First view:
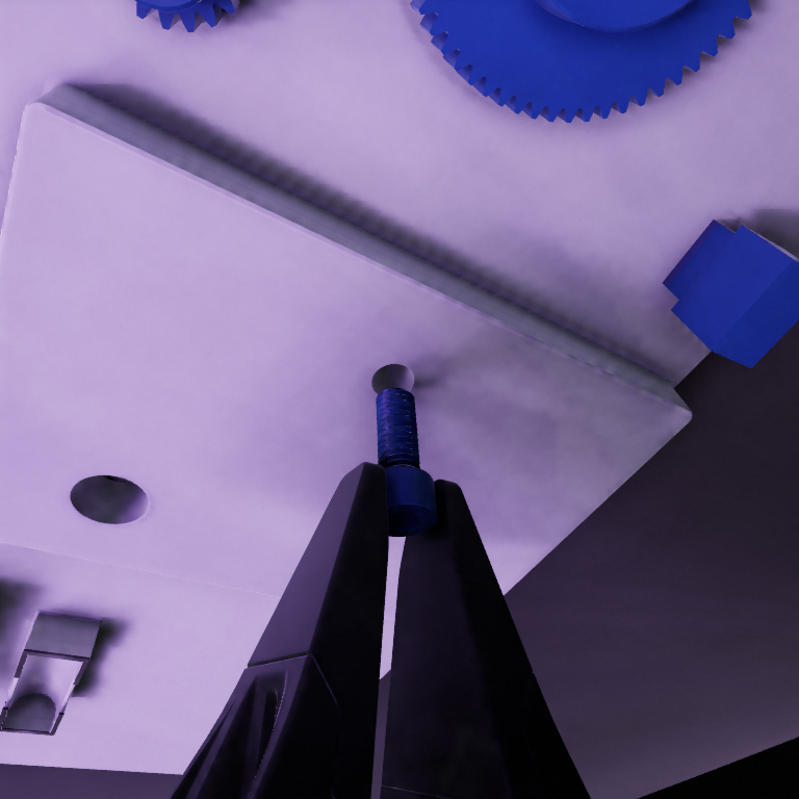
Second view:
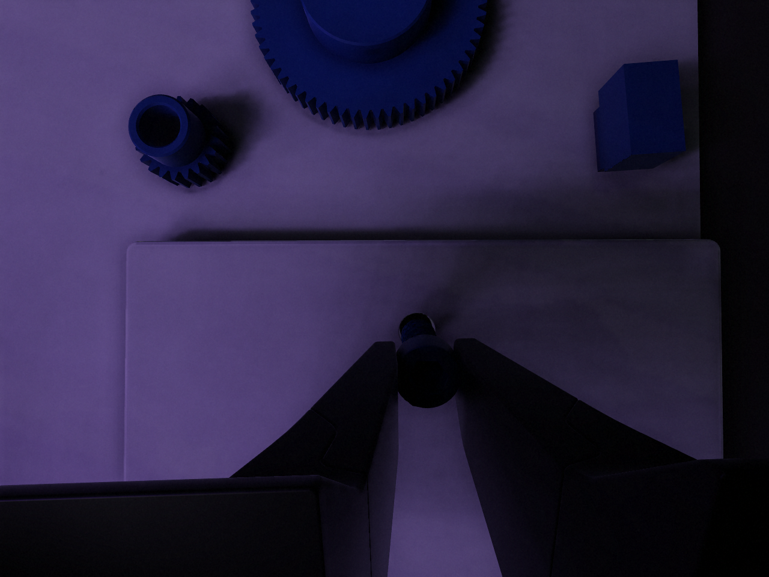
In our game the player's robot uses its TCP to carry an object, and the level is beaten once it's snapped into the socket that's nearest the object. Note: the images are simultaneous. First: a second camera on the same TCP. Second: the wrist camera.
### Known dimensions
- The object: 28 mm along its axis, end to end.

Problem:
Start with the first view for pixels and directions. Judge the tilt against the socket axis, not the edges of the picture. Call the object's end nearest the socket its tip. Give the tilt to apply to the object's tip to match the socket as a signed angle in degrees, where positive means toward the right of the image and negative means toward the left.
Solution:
-6°
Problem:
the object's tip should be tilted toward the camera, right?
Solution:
no
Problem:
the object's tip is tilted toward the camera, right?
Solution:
yes
